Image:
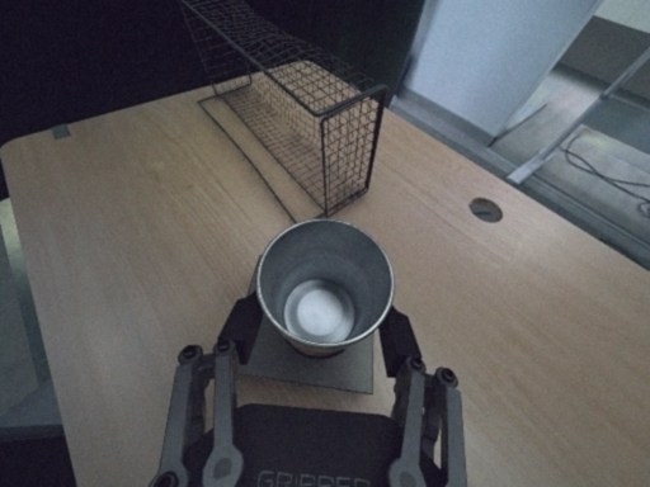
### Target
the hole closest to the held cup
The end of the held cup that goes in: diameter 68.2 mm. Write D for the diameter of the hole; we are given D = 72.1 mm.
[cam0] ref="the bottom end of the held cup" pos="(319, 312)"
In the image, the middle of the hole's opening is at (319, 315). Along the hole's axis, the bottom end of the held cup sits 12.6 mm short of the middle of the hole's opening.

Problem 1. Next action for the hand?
It's lined up and straight, so slide it straight in.
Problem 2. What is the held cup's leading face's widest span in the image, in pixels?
80 px
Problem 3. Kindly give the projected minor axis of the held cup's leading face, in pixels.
79 px
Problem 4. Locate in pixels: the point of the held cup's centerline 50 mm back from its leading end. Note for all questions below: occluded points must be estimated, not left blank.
(323, 293)
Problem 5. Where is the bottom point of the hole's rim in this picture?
(319, 359)
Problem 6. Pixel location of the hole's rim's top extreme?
(320, 278)
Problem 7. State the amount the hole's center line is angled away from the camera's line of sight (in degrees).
15 degrees
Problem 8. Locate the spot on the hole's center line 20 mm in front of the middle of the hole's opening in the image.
(320, 309)
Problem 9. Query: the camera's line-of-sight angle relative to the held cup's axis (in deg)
15 degrees
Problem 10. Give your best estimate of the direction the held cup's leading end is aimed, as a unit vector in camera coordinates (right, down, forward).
[-0.06, 0.52, 0.85]
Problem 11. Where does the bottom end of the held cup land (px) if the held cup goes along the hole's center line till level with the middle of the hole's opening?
(319, 316)
